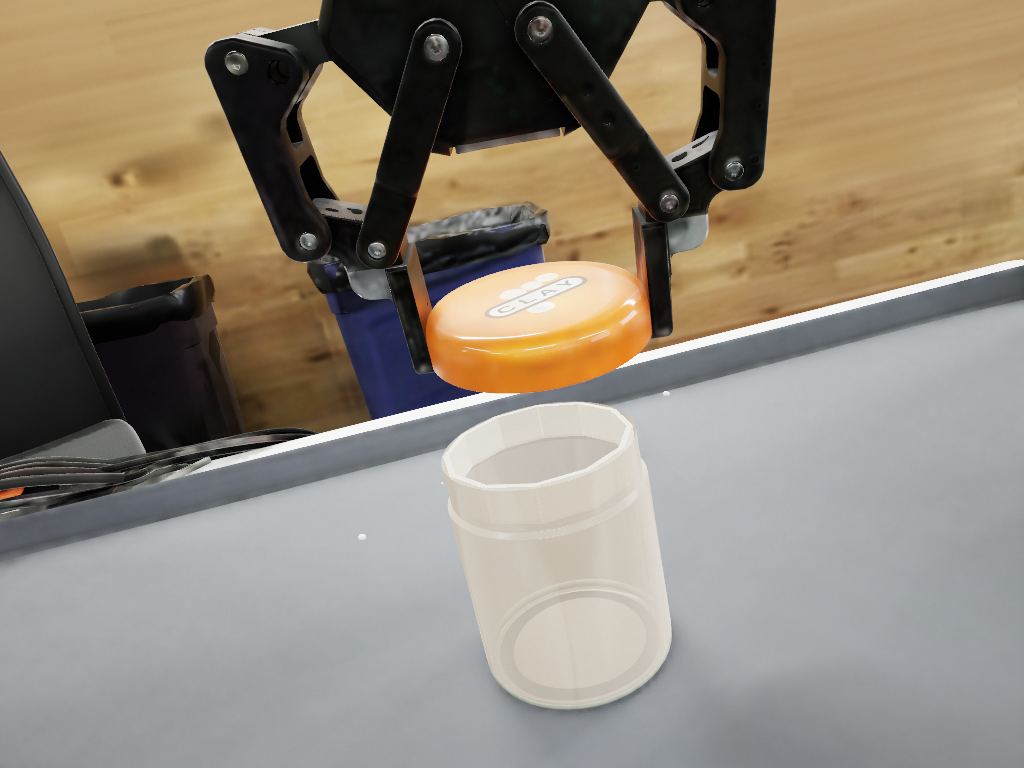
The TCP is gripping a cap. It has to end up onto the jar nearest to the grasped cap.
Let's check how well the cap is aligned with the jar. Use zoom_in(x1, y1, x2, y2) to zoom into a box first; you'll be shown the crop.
zoom_in(380, 200, 800, 620)
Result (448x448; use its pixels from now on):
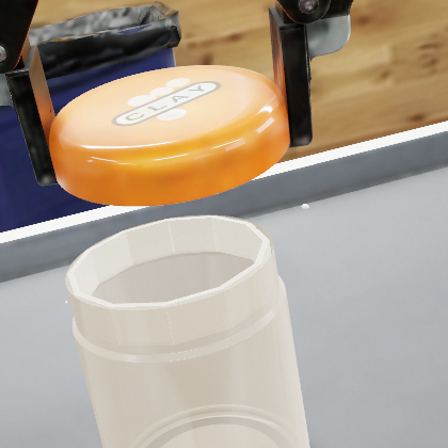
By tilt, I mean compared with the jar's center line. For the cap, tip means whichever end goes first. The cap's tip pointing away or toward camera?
away
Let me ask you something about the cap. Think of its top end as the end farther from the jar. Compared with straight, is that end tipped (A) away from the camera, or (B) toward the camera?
B
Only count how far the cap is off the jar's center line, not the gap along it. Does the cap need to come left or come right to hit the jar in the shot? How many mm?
Left, 7.9 mm
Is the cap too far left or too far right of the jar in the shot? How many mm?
Right, 7.9 mm
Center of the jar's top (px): (166, 256)
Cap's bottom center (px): (170, 149)
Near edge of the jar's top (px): (174, 303)
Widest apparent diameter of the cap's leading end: 239 px
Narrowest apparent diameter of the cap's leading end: 97 px
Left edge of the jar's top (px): (67, 276)
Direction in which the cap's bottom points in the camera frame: [0.17, 0.87, 0.45]
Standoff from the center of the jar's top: 34.4 mm
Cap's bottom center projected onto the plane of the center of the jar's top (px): (190, 250)
